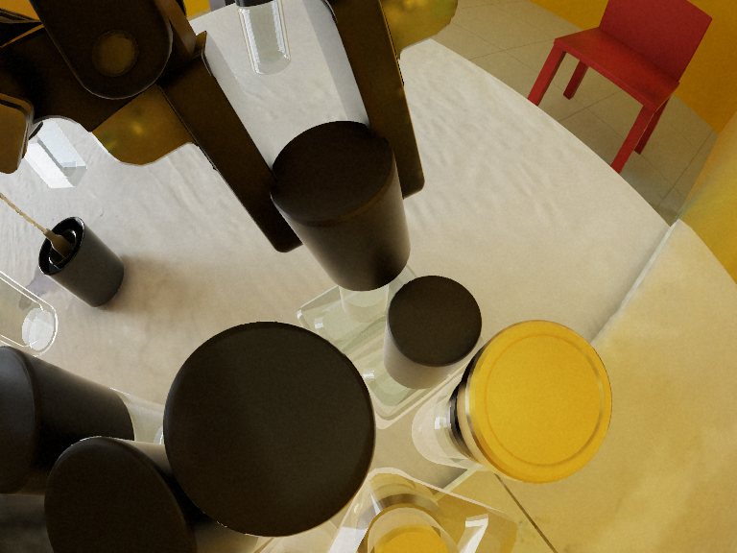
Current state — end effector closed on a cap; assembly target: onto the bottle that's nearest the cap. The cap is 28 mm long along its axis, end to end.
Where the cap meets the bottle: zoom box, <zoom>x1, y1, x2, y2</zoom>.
<zoom>240, 90, 510, 360</zoom>
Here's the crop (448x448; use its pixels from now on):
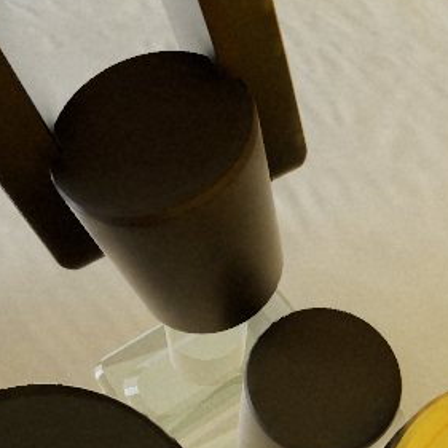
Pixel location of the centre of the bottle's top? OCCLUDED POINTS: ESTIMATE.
[205, 321]
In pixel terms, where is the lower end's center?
[206, 261]
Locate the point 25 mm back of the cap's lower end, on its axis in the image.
[153, 140]
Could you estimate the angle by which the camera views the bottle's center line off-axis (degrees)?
25.7°
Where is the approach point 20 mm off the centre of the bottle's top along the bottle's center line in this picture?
[203, 249]
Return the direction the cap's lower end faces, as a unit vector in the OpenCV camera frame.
[0.18, 0.37, 0.91]
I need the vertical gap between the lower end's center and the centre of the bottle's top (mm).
17.1 mm
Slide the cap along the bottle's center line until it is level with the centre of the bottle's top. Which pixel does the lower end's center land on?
[208, 320]
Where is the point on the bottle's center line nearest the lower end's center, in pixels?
[204, 262]
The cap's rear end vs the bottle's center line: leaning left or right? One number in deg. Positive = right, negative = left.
-10.4
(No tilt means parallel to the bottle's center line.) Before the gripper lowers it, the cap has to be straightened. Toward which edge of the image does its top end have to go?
Right
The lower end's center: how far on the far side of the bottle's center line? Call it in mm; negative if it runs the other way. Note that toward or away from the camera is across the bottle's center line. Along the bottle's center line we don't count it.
0.1
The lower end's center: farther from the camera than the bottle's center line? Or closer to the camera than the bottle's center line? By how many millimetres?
Farther, 0.1 mm
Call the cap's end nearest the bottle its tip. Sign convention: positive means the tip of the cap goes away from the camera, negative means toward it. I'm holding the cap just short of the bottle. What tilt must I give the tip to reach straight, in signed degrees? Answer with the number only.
-4.6
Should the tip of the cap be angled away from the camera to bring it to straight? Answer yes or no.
no
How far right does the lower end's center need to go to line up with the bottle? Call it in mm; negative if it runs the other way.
-0.4
